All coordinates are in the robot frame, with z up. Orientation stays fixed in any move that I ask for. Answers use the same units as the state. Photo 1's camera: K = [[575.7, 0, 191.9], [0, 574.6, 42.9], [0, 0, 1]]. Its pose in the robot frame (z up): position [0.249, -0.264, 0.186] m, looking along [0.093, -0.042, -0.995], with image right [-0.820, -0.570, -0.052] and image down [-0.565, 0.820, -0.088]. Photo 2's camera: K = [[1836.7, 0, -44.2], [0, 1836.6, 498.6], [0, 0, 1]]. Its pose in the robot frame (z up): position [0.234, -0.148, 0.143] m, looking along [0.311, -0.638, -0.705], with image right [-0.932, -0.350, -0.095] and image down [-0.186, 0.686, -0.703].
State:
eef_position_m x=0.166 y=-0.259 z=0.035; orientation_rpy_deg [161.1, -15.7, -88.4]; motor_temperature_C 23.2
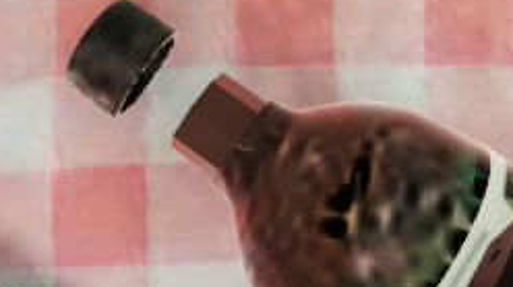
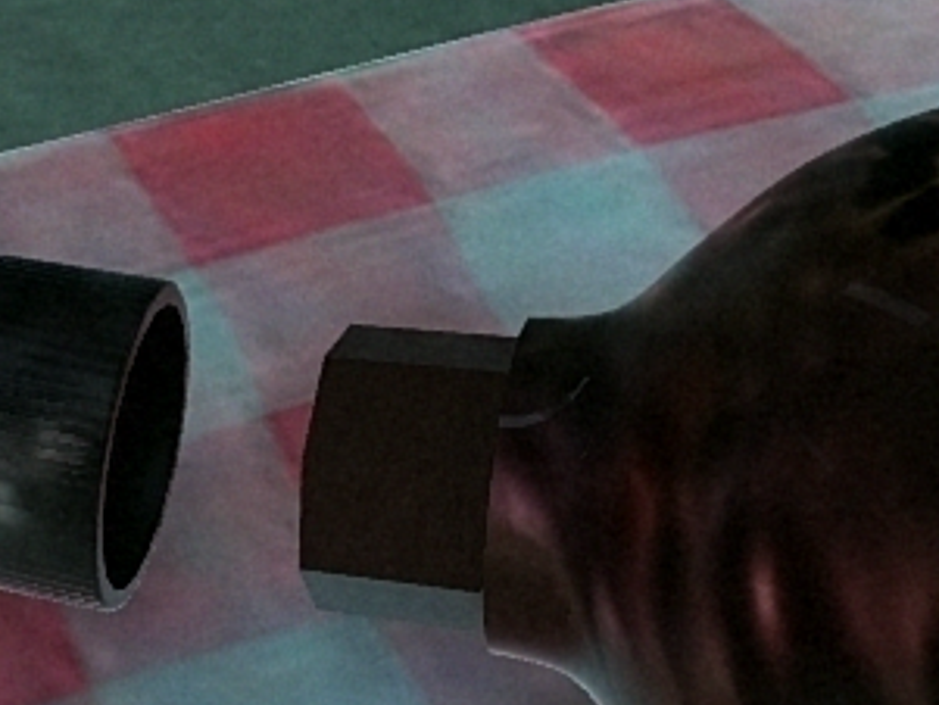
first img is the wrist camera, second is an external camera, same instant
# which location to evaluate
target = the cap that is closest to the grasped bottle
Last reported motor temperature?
23.2 C
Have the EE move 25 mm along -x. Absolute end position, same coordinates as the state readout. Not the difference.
x=0.141 y=-0.259 z=0.035
